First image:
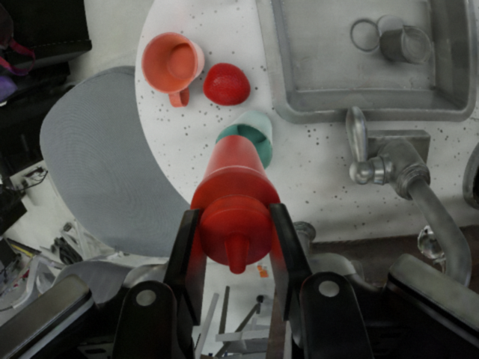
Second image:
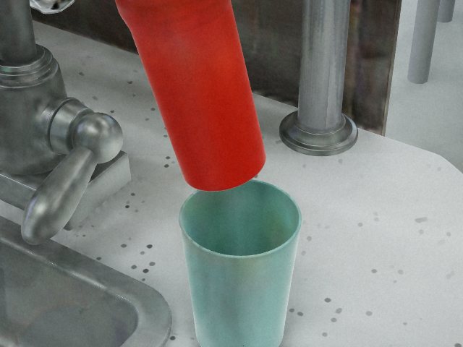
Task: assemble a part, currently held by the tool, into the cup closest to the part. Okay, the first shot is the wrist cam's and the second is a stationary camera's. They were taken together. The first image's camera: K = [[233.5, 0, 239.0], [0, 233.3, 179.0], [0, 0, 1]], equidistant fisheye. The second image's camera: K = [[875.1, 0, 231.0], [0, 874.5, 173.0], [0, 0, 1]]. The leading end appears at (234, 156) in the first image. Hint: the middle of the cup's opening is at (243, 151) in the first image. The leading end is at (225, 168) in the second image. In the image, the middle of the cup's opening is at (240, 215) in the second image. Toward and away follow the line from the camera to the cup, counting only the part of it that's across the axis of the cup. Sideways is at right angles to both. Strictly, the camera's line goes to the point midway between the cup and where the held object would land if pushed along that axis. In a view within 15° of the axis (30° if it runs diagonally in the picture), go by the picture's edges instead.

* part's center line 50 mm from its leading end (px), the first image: (235, 188)
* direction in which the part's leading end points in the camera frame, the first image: [-0.03, -0.41, 0.91]
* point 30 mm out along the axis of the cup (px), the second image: (240, 153)
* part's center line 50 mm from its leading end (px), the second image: (189, 46)
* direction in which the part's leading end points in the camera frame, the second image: [0.24, 0.81, 0.54]
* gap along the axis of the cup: 29.0 mm
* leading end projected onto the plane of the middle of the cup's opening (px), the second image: (226, 228)
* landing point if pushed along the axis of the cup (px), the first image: (242, 141)
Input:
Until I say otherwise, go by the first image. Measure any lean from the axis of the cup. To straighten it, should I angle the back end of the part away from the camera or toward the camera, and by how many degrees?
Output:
Away from the camera, 11 degrees
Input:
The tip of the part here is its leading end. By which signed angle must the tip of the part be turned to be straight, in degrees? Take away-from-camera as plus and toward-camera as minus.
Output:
-11°
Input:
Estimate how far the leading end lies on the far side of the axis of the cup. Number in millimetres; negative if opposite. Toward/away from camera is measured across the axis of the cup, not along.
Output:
-8.2
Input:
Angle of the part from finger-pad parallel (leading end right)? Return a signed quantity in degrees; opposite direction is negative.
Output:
0
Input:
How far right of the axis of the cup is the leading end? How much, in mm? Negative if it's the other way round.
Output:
-4.4
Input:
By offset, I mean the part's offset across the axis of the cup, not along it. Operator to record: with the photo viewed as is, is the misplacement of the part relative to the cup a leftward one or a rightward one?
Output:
Leftward
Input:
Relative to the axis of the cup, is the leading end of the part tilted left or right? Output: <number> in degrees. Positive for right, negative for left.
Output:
-9
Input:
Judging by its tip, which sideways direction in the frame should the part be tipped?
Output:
Right
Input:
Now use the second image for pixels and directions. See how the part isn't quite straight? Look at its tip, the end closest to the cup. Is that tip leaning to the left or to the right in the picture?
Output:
Right
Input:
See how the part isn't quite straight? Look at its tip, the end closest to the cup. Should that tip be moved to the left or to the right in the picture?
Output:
Left
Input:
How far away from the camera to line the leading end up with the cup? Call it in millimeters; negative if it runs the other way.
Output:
7.4
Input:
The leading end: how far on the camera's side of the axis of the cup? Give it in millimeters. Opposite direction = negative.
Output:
7.4
